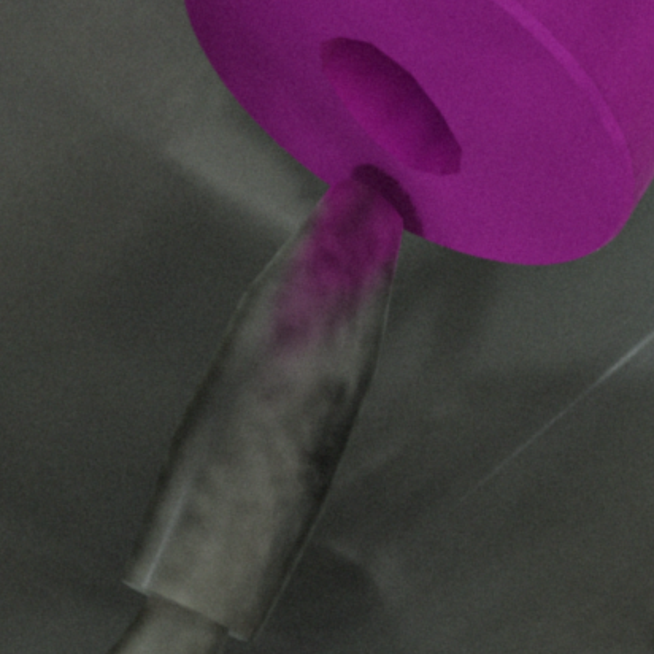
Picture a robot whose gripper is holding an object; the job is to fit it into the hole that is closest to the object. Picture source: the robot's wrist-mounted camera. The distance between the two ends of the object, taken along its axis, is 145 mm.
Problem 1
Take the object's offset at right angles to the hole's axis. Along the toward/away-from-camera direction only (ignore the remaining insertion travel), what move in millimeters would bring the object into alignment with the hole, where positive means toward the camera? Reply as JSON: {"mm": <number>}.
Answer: {"mm": 9}

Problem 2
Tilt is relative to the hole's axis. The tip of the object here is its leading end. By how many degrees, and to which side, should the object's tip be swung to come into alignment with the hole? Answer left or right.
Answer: 9 degrees, right

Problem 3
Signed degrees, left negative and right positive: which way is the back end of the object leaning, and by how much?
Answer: +9°

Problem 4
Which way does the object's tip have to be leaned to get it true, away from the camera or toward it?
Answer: Toward
